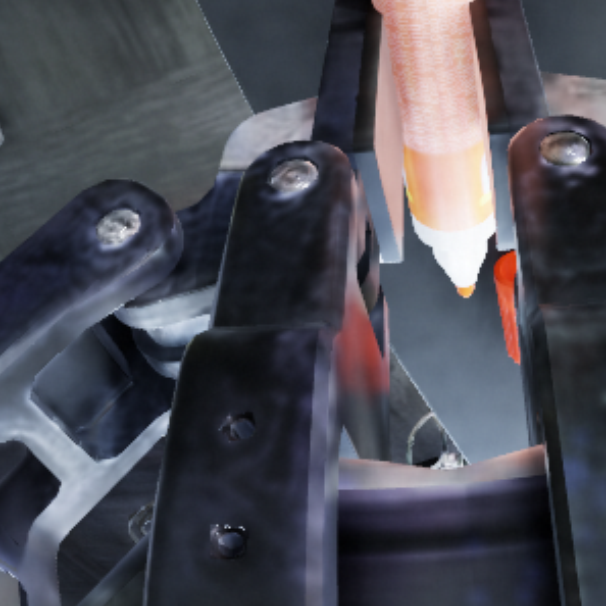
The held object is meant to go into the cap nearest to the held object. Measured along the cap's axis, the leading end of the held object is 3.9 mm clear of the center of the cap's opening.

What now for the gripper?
Swing the held object's rear end 14 degrees further from the camera, pivoting on its leading end. Shift the held object 13.2 mm to the right and 12.4 mm further from the camera. Then guide it straight in.
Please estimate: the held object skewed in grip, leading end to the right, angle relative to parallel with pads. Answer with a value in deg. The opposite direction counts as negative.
0
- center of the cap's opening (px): [525, 267]
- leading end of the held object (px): [466, 296]
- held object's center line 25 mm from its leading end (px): [456, 219]
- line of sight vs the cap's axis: 51 degrees
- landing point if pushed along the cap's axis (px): [468, 309]
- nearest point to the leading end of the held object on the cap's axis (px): [524, 254]
